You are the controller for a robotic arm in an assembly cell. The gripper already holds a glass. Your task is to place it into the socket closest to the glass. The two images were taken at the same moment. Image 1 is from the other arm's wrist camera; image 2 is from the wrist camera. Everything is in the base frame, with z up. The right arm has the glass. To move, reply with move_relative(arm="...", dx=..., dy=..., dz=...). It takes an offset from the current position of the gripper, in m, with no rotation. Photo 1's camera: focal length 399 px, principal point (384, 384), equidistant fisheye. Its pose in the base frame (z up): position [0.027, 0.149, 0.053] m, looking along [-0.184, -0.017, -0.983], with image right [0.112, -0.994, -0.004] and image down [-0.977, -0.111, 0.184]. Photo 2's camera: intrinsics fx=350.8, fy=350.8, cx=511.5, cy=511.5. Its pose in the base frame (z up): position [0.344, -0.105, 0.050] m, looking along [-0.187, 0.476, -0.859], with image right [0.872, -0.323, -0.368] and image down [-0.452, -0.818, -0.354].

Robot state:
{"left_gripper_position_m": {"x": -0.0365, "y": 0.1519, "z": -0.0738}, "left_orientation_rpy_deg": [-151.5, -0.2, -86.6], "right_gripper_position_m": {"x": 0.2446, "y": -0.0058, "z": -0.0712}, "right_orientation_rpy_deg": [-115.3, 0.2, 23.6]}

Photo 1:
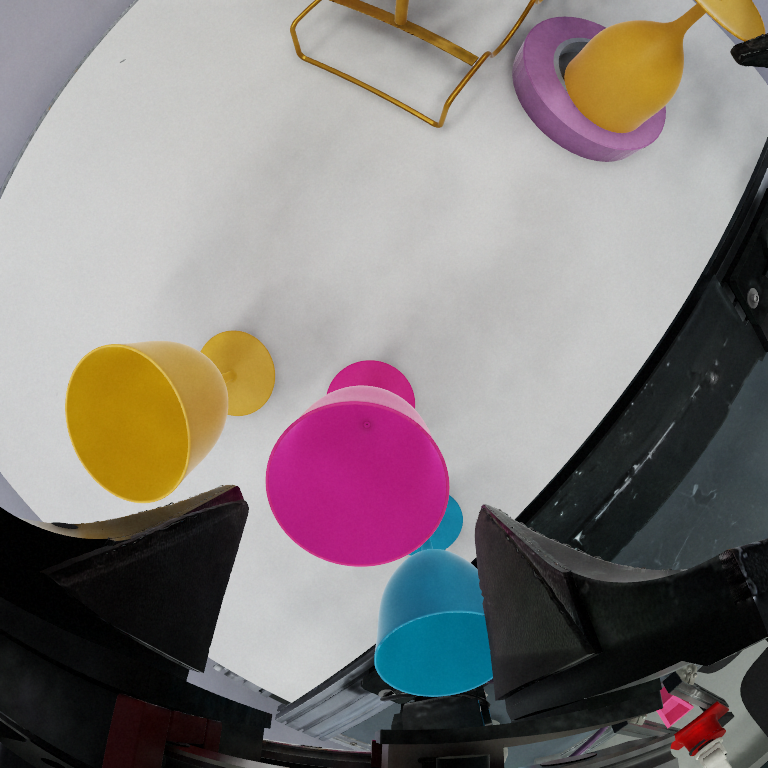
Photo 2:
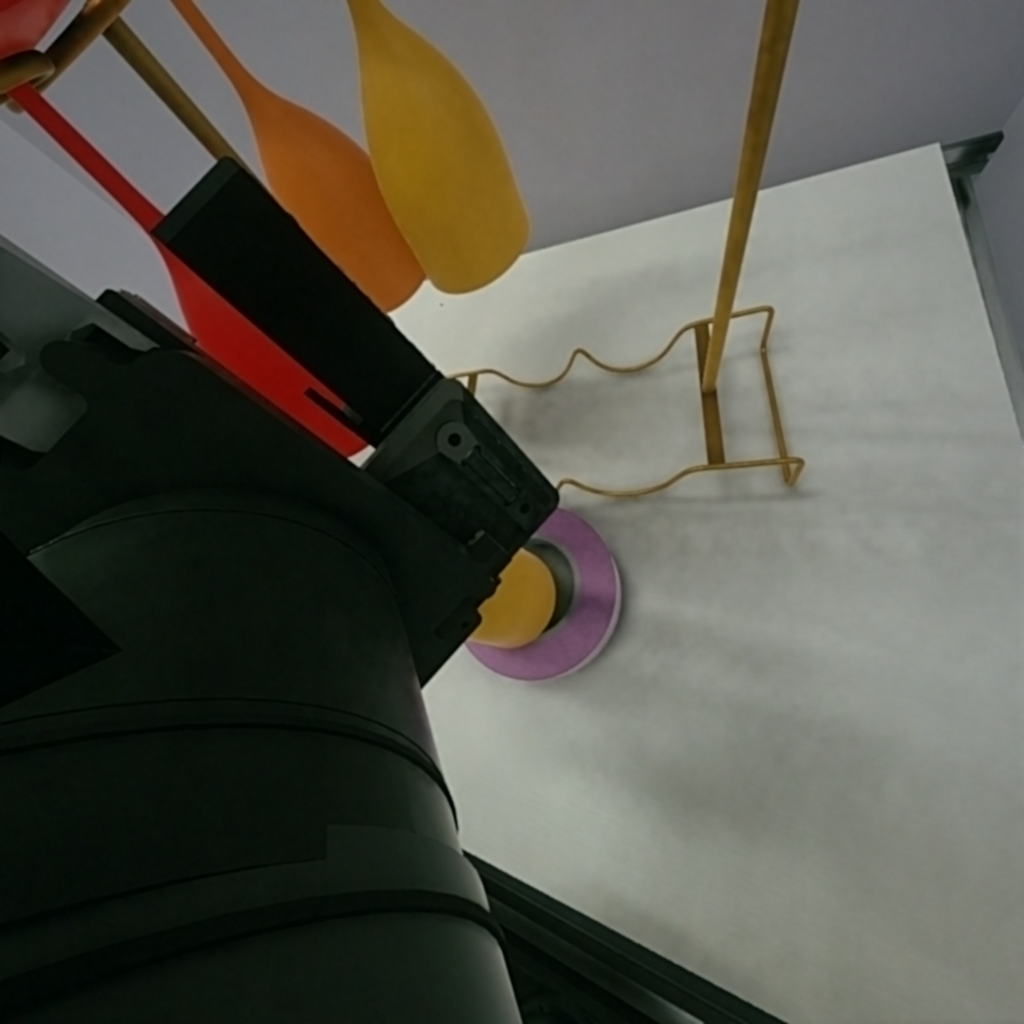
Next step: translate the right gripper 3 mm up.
move_relative(arm="right", dx=0.0000, dy=0.0000, dz=0.0030)
